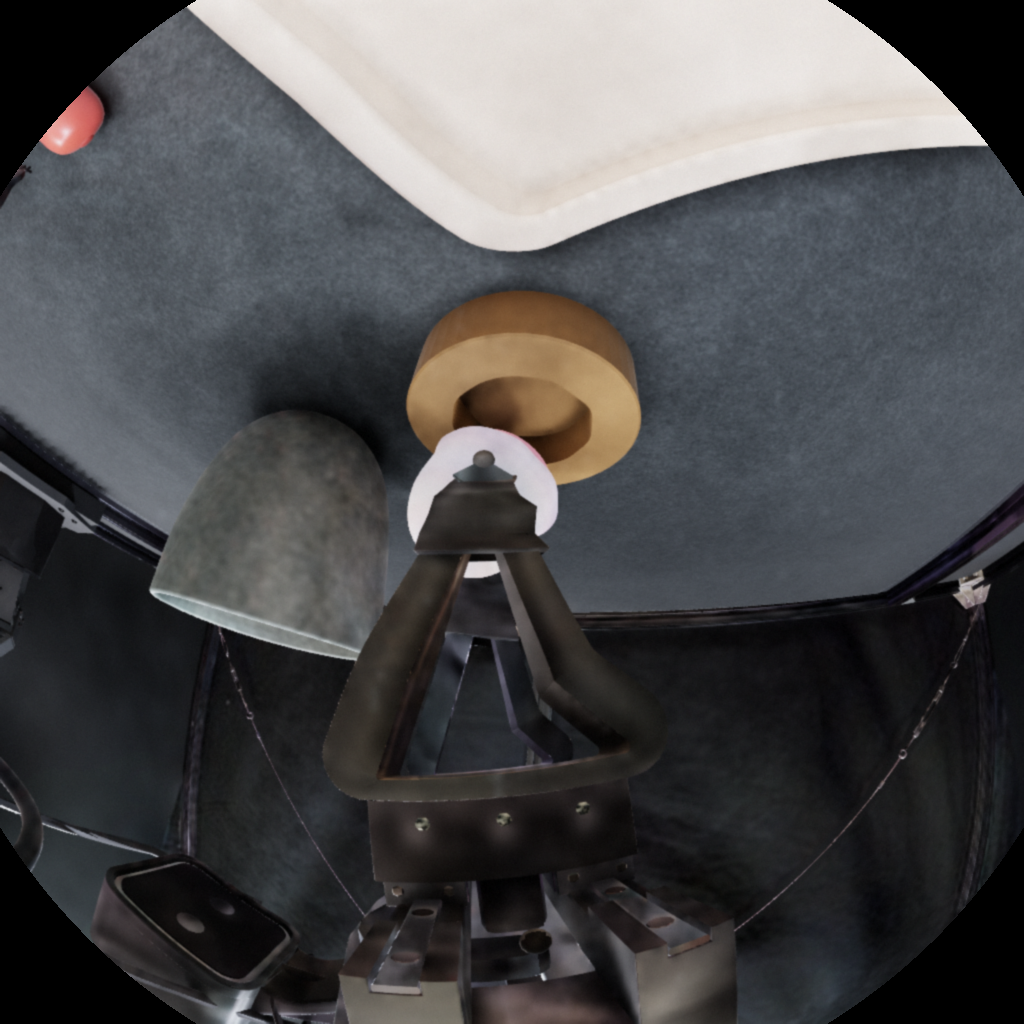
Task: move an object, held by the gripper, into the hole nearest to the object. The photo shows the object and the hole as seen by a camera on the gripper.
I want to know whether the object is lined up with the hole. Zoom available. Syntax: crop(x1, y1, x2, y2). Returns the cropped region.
crop(350, 320, 660, 630)
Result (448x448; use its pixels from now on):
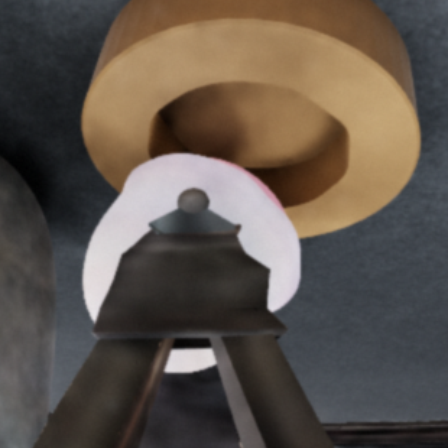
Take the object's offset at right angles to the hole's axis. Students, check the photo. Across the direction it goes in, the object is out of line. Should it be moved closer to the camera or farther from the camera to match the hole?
Closer
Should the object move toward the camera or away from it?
toward
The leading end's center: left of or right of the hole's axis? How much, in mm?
3.2 mm left
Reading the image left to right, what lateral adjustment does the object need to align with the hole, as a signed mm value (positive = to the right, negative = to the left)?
+3.2 mm
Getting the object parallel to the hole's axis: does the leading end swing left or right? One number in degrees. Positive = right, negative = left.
-23
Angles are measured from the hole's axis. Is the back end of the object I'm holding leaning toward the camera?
Yes.
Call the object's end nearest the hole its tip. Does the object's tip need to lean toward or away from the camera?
It needs to lean toward the camera.
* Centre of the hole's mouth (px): [248, 154]
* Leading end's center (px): [229, 209]
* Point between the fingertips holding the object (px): [187, 287]
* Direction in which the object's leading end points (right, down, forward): [0.47, -0.71, 0.53]
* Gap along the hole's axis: 8.1 mm
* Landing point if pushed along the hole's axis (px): [232, 182]
